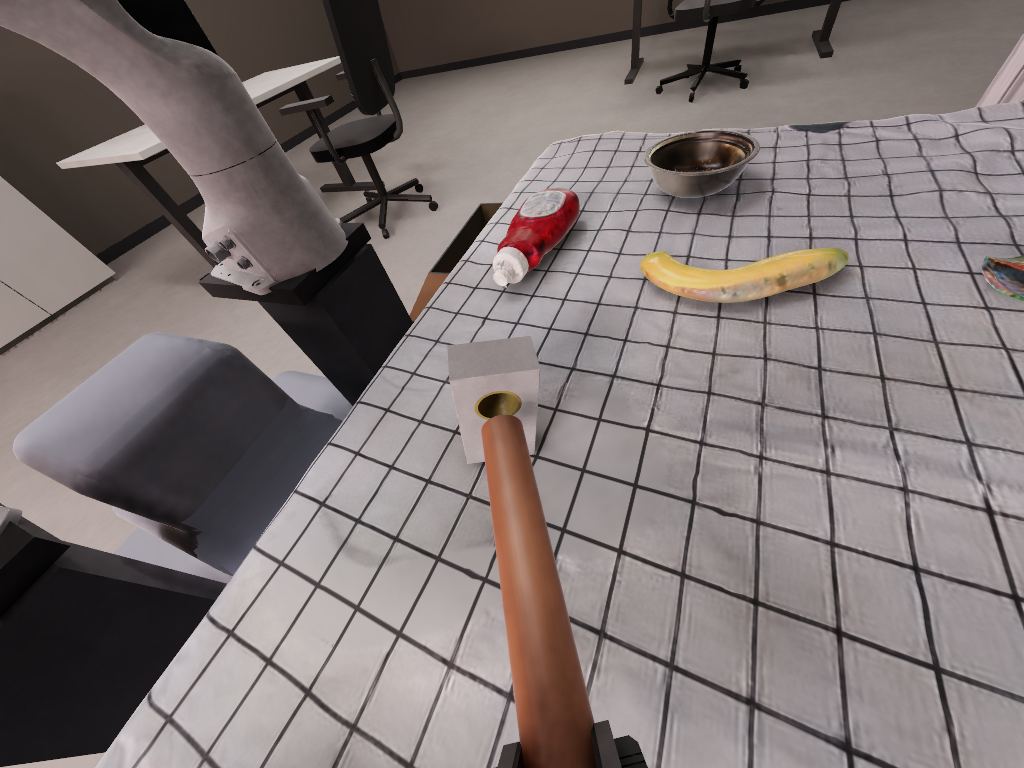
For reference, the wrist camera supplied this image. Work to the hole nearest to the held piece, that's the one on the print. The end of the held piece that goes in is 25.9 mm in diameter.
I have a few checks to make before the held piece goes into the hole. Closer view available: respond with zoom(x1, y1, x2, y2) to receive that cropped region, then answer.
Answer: zoom(400, 350, 610, 560)
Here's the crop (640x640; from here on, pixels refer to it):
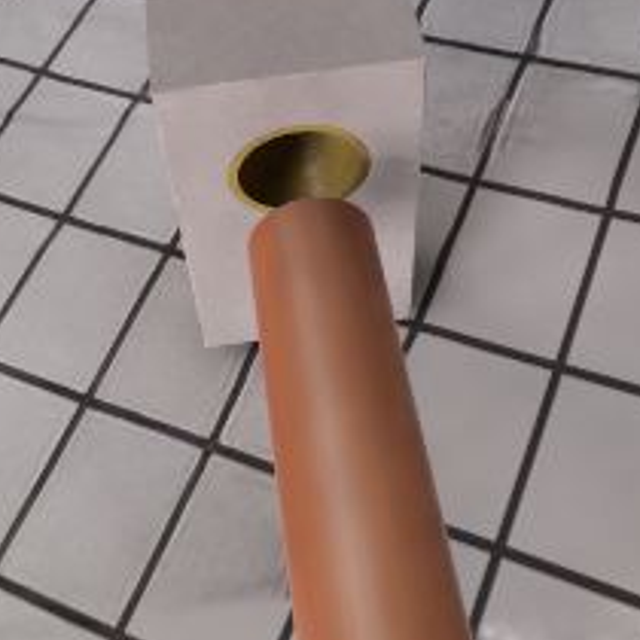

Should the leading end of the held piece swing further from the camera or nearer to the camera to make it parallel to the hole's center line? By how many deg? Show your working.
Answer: If it were straight, the held piece would be seen about 56° from end-on
It's seen about 49° from end-on
Its rear end leans 56 - 49 = 7° nearer to the camera, so its leading end points further from the camera
Answer: Nearer, 7 deg
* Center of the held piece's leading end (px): (310, 238)
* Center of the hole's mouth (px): (299, 171)
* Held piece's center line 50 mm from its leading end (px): (350, 456)
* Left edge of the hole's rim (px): (237, 182)
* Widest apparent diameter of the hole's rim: 124 px
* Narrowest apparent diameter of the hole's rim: 75 px
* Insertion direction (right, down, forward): [-0.16, -0.75, 0.65]
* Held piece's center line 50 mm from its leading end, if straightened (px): (349, 474)
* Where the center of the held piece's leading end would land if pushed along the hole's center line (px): (298, 170)
